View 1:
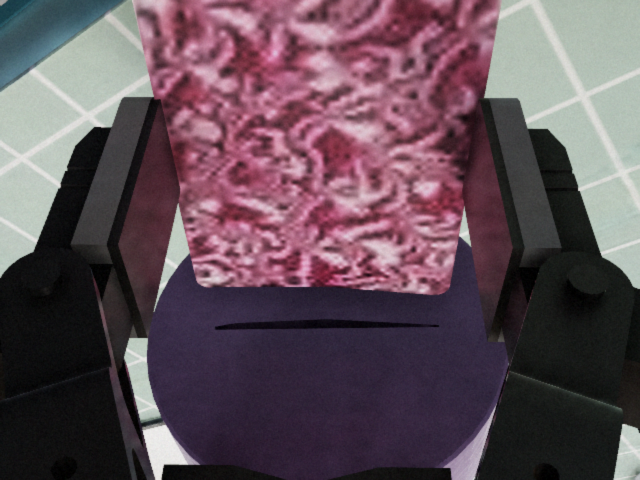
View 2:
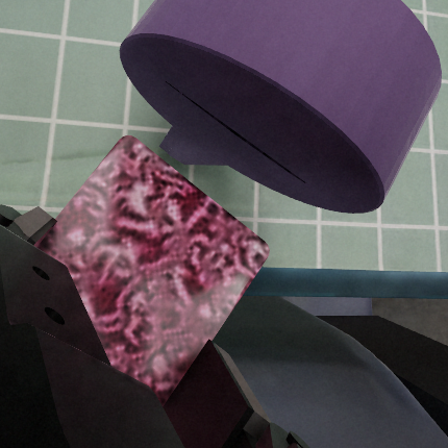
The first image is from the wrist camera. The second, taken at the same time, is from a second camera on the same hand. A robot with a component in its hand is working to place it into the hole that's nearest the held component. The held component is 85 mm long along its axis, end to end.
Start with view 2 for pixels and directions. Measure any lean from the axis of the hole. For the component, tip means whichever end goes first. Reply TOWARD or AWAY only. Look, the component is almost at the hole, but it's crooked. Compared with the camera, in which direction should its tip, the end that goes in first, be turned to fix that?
AWAY

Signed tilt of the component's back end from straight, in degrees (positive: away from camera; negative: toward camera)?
+3.2°

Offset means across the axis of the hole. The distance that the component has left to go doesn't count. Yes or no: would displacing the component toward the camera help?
No

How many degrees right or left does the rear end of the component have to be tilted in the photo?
4.1° right.

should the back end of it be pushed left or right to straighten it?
right

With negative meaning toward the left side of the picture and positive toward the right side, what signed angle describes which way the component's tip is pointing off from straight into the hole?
+4.1°
